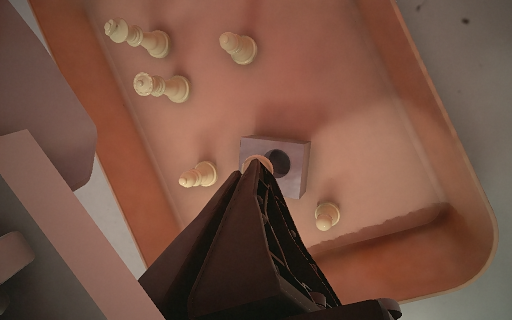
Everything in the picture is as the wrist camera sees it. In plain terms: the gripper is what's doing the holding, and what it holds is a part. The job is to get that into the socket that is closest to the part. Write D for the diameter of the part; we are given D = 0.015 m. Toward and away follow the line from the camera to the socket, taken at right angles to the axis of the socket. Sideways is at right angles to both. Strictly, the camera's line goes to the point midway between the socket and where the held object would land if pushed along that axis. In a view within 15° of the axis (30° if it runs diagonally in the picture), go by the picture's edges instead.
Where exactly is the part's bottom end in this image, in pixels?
(258, 169)
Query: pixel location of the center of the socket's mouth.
(276, 163)
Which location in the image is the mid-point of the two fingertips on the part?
(252, 175)
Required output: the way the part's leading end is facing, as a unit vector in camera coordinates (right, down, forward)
[0.23, -0.33, 0.91]
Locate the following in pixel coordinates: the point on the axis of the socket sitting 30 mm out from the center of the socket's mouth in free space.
(259, 172)
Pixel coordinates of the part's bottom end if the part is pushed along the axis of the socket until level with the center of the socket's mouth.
(275, 161)
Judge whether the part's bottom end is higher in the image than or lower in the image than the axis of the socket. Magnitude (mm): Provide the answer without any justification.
Higher, 2 mm
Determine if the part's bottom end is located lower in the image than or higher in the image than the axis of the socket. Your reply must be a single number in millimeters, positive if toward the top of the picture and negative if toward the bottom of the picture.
+2
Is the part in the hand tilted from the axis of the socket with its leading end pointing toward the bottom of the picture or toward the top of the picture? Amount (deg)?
Can't tell exactly from this view: probably between 35° up and 4° up. I'd look again from closer, or from another side.
